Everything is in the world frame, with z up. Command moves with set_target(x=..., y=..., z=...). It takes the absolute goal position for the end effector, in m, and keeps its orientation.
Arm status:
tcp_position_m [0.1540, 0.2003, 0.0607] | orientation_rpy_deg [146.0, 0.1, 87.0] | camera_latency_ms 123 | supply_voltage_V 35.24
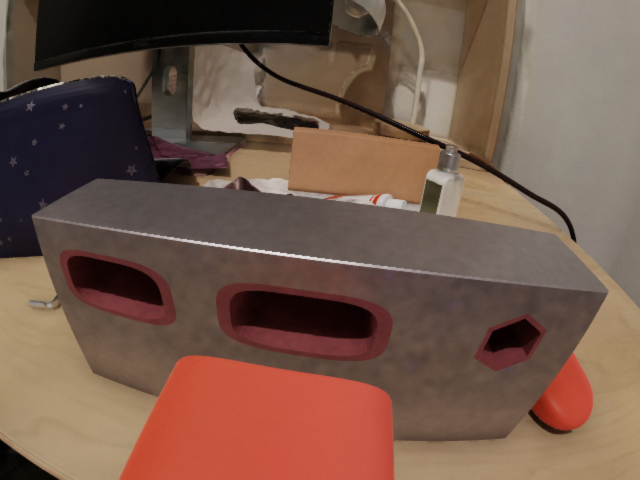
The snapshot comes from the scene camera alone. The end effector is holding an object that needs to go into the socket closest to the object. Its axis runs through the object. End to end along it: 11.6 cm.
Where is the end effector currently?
[0.1540, 0.2003, 0.0607]
